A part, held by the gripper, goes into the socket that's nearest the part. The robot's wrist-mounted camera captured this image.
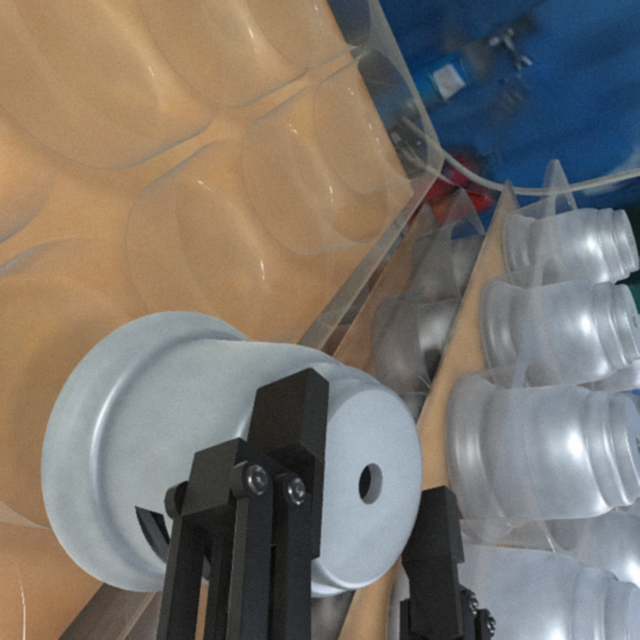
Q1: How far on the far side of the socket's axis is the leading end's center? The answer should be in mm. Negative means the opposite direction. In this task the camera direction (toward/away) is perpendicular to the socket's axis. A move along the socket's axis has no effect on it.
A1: 12.2
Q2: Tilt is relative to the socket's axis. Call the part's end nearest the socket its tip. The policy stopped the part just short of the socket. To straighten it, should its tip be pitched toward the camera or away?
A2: Its tip should be pitched toward the camera.
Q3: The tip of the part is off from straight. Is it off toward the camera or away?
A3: away
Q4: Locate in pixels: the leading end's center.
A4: [178, 445]
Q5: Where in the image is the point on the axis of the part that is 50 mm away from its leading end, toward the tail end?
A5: [280, 465]
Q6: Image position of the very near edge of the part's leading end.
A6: [38, 476]
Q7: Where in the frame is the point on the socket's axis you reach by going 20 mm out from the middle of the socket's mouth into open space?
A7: [151, 369]
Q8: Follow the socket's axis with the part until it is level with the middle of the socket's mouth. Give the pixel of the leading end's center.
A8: [156, 447]
